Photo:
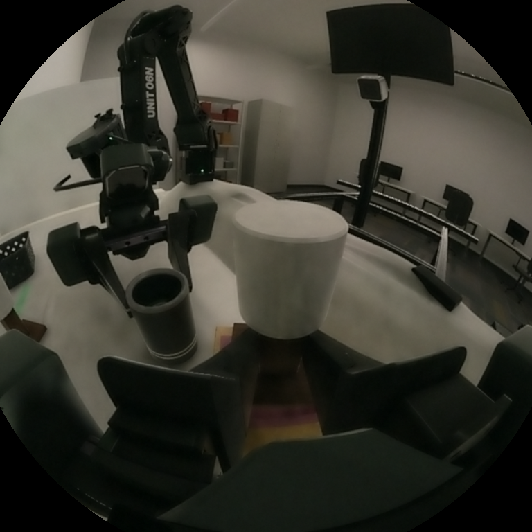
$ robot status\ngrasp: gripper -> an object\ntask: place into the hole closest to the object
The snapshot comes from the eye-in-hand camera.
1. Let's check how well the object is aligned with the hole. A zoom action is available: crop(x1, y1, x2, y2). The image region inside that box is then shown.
crop(170, 160, 500, 490)
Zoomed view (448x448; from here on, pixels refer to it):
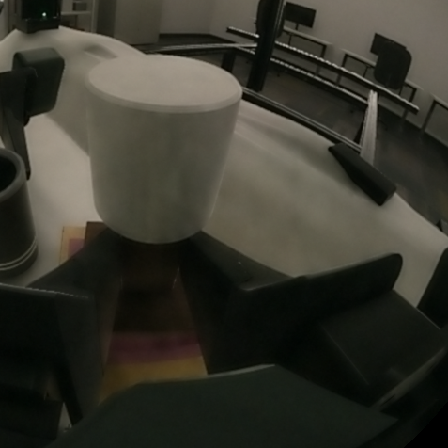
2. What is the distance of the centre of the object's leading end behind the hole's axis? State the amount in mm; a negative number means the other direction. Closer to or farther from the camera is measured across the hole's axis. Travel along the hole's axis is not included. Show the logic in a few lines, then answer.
Lower end at (145,278), hole at (138,294)
Gap along the axis ≈ 18.3 mm
Pushed straight in, it lands at (140,295)
Its miss has a component of 0.7 px toward the viewer
Scale that way ≈ 1.63 px/mm
Offset = 0.7 / 1.63 = 0.4 mm
Answer: -0.4
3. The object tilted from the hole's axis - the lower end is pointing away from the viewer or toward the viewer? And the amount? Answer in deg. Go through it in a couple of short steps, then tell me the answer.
Lower end at (145,278)
50 mm back along its center line: (153,205)
If it were straight, that would be at (165,204)
The difference has a component of 3.5 px toward the viewer
At about 1.99 px/mm, that's 3.5 / 1.99 = 1.8 mm
Its rear end leans asin(1.8 / 50) = 2° that way, so its lower end points away from the viewer
Answer: Away, 2 deg
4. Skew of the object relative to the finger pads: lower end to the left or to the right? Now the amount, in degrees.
0 deg
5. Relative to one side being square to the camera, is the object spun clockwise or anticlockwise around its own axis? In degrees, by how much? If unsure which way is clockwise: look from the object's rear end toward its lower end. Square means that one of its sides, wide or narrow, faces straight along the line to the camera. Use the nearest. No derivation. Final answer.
Anticlockwise, 8 deg
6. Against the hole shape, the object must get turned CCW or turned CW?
CCW
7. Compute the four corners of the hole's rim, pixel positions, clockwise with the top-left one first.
(80,247), (183,246), (208,341), (77,351)
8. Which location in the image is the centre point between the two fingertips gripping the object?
(149,237)
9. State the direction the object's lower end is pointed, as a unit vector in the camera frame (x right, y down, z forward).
[-0.02, 0.84, 0.54]
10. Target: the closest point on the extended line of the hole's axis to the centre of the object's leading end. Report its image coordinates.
(143,277)
